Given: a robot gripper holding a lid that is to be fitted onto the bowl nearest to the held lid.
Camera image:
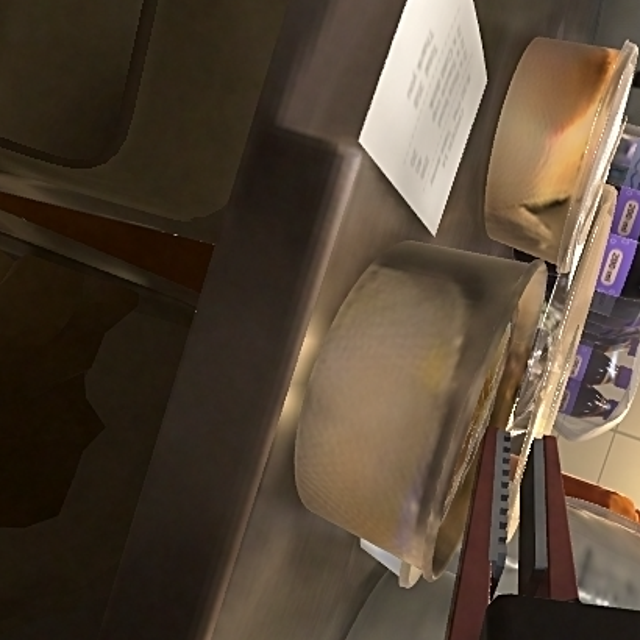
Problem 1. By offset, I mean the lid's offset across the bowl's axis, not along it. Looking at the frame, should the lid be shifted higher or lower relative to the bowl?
Lower

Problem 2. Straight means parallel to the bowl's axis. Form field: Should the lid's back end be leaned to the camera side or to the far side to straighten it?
The back end should be leaned 2° to the far side.
